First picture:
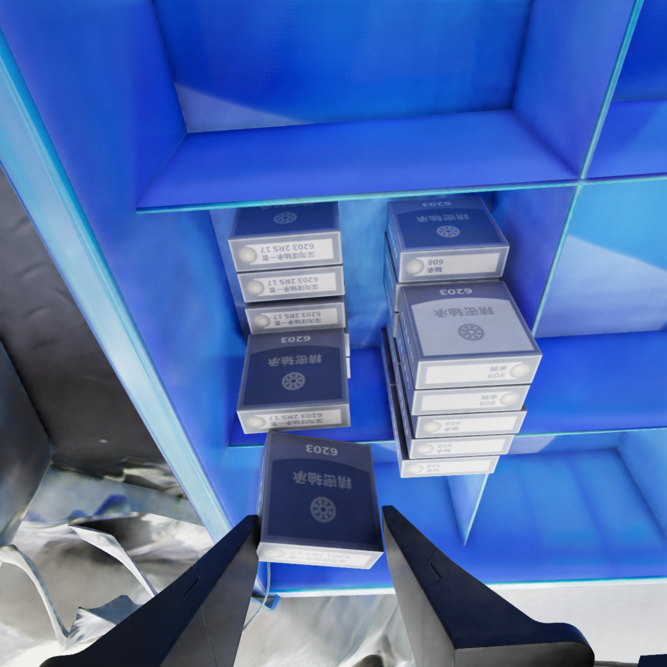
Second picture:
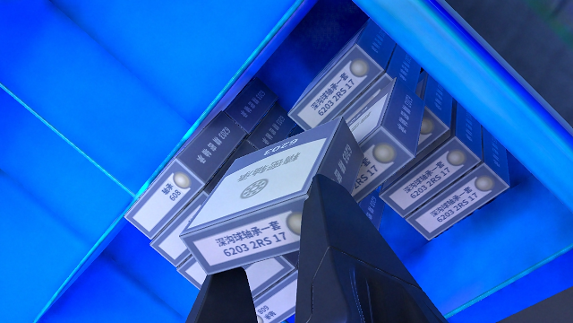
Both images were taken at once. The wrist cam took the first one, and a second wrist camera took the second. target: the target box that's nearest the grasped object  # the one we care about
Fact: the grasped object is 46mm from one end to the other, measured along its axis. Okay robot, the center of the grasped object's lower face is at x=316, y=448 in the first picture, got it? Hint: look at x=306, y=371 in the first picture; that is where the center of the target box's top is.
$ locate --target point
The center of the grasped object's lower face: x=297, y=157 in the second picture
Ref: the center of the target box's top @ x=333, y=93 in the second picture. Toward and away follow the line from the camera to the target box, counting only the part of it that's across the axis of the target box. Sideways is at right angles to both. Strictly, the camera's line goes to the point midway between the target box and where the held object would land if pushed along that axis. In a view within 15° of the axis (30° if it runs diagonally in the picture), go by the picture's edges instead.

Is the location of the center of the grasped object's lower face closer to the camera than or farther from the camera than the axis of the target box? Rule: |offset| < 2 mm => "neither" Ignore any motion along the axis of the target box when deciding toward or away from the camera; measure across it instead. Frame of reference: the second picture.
Farther
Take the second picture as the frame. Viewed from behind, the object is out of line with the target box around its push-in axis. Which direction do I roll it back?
Counterclockwise
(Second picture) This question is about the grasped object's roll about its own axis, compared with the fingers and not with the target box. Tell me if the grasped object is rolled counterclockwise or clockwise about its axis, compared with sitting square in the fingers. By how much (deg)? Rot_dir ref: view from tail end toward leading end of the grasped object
Clockwise, 19.9 deg
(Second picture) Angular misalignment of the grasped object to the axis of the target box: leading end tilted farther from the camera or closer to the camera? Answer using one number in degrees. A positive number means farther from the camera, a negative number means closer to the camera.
-0.9
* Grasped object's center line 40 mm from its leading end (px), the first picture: x=317, y=541
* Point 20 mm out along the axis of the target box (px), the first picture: x=305, y=402
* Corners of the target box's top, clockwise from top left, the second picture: x=355, y=41, x=386, y=70, x=313, y=139, x=285, y=114
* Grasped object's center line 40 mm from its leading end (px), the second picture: x=258, y=226
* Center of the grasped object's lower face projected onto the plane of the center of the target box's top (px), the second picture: x=327, y=104
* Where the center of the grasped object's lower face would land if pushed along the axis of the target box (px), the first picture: x=316, y=368
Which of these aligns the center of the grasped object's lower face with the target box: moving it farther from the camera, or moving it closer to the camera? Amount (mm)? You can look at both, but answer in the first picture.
Farther, 2 mm
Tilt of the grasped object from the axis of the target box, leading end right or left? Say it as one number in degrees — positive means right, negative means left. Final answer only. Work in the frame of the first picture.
-0.6
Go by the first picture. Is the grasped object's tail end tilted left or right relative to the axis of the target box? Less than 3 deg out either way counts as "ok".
ok
